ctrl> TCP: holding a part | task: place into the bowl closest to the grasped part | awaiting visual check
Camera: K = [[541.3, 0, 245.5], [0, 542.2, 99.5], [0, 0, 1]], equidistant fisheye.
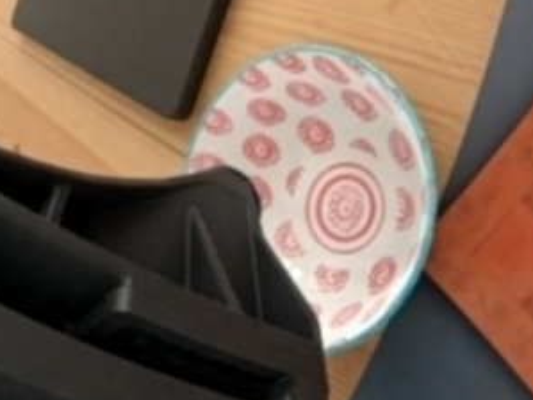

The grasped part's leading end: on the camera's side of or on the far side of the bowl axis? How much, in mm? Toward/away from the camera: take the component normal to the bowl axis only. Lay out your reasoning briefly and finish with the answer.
Leading end at (226, 204), bowl at (286, 201)
Gap along the axis ≈ 23.9 mm
Pushed straight in, it lands at (269, 205)
Its miss has a component of 16.4 px away from the camera
Scale that way ≈ 2.05 px/mm
Offset = 16.4 / 2.05 = 8.0 mm
Answer: 8.0 mm to the far side

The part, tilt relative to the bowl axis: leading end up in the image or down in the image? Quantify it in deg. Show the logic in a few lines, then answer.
Leading end at (226, 204)
10 mm back along its center line: (211, 211)
If it were straight, that would be at (206, 203)
The difference has a component of 7.7 px down in the image
At about 2.93 px/mm, that's 7.7 / 2.93 = 2.6 mm
Its back end leans asin(2.6 / 10) = 15° that way, so its leading end points up in the image
Answer: 15° up

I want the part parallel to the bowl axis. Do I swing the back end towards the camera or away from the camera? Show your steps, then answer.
Leading end at (226, 204)
10 mm back along its center line: (211, 211)
If it were straight, that would be at (206, 203)
The difference has a component of 4.3 px towards the camera
At about 2.06 px/mm, that's 4.3 / 2.06 = 2.1 mm
Its back end leans asin(2.1 / 10) = 12° that way, so its leading end points away from the camera
Answer: away

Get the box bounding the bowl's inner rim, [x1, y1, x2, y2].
[184, 52, 427, 349]

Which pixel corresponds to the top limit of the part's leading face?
(222, 164)

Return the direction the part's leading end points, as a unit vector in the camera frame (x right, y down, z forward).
[0.48, -0.09, 0.87]
